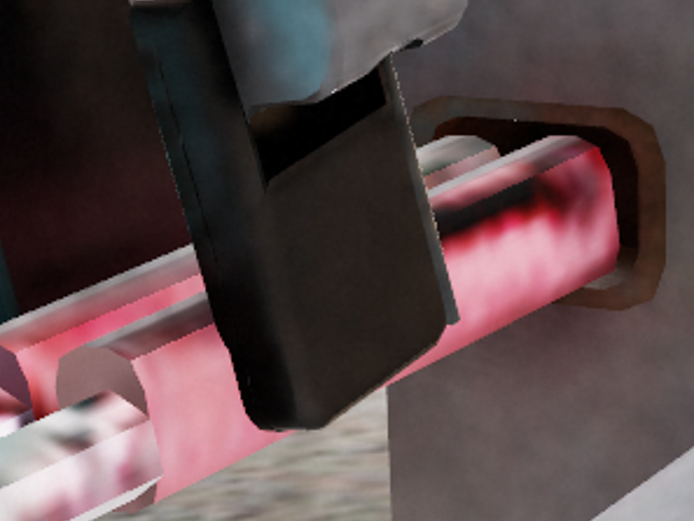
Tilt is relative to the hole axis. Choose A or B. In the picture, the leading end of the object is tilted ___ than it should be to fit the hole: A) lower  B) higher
B
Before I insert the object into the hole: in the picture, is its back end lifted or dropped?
Dropped
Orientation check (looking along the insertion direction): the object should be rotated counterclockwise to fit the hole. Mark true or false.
False
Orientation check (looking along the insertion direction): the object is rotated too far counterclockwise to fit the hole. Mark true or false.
True
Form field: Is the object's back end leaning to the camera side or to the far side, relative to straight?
The back end leans 5° to the far side.
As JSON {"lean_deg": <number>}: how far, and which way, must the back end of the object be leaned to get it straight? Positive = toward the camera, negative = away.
{"lean_deg": 5}
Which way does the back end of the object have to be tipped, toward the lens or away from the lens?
Toward the lens
